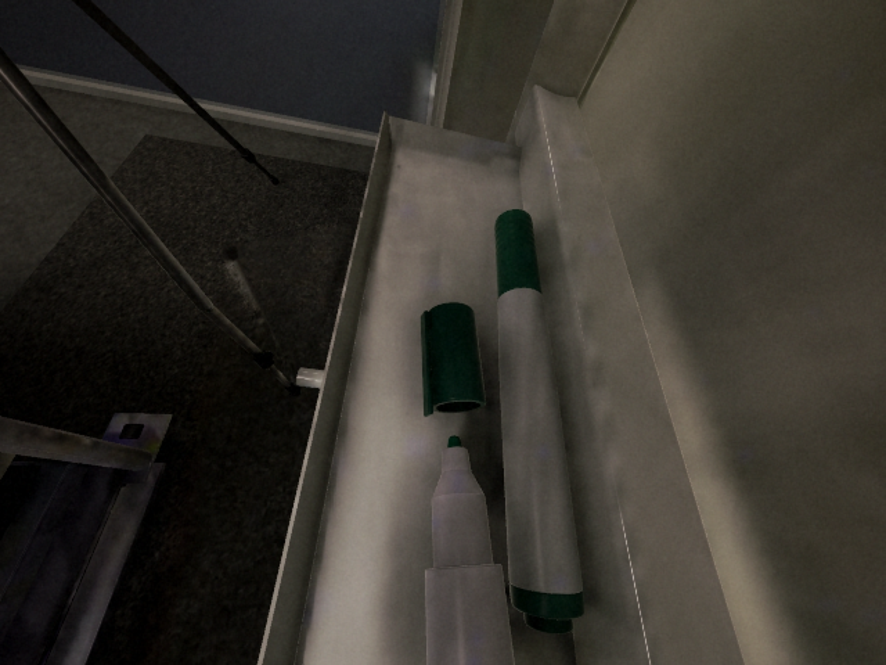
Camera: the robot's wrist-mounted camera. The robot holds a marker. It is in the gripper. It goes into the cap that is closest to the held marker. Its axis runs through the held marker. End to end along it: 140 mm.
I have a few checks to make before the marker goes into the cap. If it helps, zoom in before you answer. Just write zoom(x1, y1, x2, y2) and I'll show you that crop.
zoom(370, 350, 620, 600)
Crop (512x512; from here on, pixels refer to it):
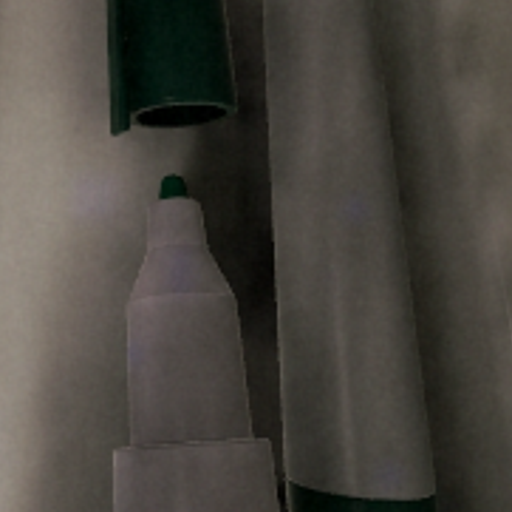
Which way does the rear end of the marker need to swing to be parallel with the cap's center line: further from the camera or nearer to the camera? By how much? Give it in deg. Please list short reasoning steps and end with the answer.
If it were straight, the marker would be seen about 82° from end-on
It's seen about 71° from end-on
Its rear end leans 82 - 71 = 11° nearer to the camera, so its leading end points further from the camera
Final answer: 11 degrees further
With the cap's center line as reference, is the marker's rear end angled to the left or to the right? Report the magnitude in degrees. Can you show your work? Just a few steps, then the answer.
Leading end at [172, 175]
30 mm back along its center line: [191, 443]
If it were straight, that would be at [191, 438]
The difference has a component of 0.1 px to the right
At about 8.65 px/mm, that's 0.1 / 8.65 = 0.0 mm
Its rear end leans asin(0.0 / 30) = 0° that way
Final answer: 0 degrees
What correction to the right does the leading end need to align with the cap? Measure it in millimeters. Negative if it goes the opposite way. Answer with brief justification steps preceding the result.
Leading end at [172, 175], cap at [181, 116]
Gap along the axis ≈ 9.2 mm
Pushed straight in, it lands at [167, 110]
Its miss has a component of 13.4 px to the left
Scale that way ≈ 6.69 px/mm
Offset = 13.4 / 6.69 = 2.0 mm
Final answer: +2.0
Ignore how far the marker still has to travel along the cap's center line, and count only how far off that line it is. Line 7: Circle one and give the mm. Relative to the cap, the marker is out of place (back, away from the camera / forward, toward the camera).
Forward, toward the camera, 4.1 mm
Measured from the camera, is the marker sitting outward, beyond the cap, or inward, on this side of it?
Inward
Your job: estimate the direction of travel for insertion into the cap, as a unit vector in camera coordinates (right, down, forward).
[-0.06, -0.89, 0.45]
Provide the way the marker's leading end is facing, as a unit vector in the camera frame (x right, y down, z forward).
[-0.05, -0.79, 0.61]
